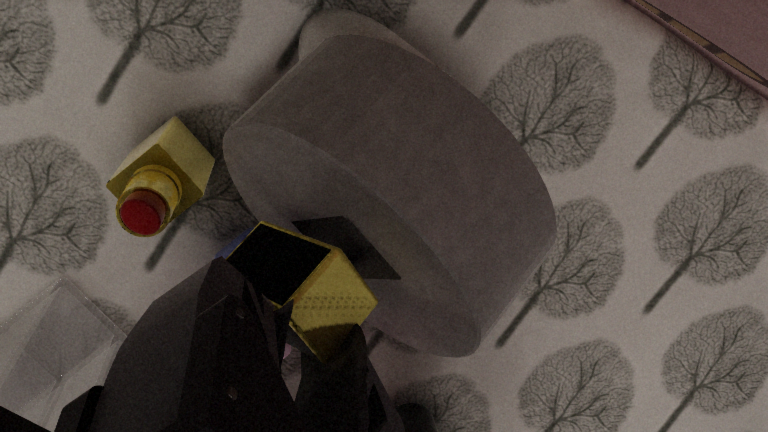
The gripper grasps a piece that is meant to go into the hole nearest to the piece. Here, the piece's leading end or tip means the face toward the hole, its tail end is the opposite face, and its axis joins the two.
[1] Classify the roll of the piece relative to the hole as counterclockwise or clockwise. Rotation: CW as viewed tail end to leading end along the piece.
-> clockwise
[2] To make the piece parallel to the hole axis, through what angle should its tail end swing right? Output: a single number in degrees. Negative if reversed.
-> -1
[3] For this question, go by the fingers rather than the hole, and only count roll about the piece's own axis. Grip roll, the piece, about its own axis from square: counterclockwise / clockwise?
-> clockwise
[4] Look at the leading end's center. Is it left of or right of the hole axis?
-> left
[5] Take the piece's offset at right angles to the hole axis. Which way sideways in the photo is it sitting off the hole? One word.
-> left
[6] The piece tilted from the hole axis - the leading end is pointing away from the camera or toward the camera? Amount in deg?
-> 1° toward
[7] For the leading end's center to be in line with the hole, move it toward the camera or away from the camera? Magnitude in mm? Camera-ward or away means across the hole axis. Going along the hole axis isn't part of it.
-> 2.6 mm away
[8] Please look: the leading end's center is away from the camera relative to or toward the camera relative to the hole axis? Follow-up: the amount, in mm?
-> 2.6 mm toward
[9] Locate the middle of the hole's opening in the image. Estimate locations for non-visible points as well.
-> (343, 249)
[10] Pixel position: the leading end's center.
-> (320, 258)
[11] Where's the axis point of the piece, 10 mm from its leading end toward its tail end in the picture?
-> (295, 287)
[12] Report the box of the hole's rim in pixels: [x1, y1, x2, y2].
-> [290, 215, 403, 279]
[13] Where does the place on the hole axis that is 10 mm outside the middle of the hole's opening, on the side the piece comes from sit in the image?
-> (319, 276)
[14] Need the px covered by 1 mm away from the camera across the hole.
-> 1.2
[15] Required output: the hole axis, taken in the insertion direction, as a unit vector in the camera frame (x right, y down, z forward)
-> [0.61, -0.69, 0.38]
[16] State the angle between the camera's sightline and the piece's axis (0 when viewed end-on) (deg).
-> 74
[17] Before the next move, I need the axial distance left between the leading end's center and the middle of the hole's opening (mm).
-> 7.0
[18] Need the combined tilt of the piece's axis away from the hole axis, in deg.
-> 2
